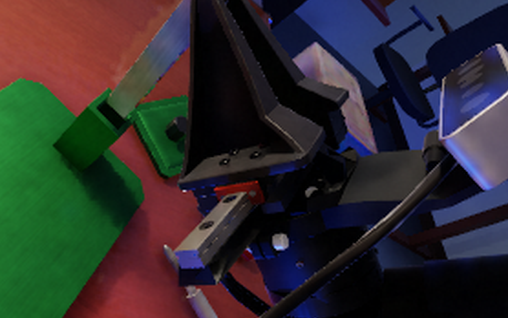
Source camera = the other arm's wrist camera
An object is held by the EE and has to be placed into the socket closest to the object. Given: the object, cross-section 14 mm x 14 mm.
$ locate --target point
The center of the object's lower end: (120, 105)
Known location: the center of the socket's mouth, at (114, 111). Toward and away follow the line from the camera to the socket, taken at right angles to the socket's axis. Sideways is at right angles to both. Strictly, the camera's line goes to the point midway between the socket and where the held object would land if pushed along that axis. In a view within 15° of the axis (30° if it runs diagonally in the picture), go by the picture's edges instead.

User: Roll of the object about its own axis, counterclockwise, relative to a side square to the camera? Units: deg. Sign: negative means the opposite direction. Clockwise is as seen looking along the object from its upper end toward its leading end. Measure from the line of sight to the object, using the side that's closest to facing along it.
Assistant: -6
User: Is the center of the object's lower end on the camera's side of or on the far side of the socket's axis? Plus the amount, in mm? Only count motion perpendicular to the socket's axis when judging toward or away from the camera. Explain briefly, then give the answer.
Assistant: Leading end at (120, 105), socket at (114, 111)
Gap along the axis ≈ 7.0 mm
Pushed straight in, it lands at (113, 112)
Its miss has a component of 0.8 px towards the camera
Scale that way ≈ 1.19 px/mm
Offset = 0.8 / 1.19 = 0.7 mm
Final answer: 0.7 mm to the camera's side
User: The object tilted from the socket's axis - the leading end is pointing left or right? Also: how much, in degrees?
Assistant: 4° right
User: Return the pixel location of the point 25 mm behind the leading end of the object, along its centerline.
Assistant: (143, 76)
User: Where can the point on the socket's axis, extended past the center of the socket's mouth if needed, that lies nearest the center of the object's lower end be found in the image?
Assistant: (120, 105)
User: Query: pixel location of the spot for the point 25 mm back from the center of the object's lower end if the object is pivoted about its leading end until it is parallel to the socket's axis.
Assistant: (146, 79)
